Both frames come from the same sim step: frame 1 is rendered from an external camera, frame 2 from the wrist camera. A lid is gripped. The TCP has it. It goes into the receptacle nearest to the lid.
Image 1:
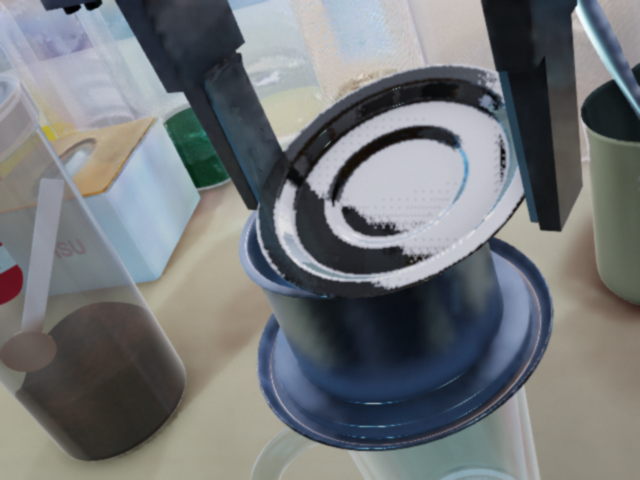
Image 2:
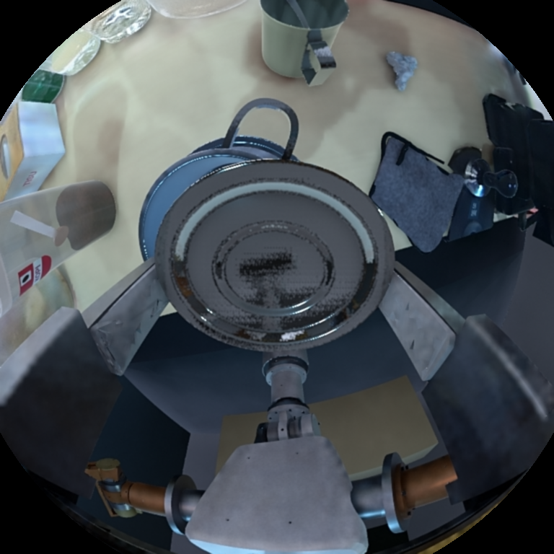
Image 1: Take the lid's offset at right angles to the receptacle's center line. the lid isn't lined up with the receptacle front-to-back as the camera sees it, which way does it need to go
back, away from the camera
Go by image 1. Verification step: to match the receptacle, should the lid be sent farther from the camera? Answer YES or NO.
YES
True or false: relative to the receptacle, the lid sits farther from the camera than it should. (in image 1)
False
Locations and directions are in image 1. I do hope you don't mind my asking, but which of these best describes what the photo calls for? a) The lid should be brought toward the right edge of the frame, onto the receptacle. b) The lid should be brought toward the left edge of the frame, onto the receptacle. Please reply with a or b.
b
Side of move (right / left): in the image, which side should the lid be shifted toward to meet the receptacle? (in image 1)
Left
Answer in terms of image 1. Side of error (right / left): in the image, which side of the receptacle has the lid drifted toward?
Right
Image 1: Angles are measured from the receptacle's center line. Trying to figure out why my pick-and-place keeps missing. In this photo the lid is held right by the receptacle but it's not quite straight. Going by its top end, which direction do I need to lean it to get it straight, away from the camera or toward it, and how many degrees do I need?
Away from the camera, 10°
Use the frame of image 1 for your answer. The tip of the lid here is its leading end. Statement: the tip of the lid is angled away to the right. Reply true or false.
true
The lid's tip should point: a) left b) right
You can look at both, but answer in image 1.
a
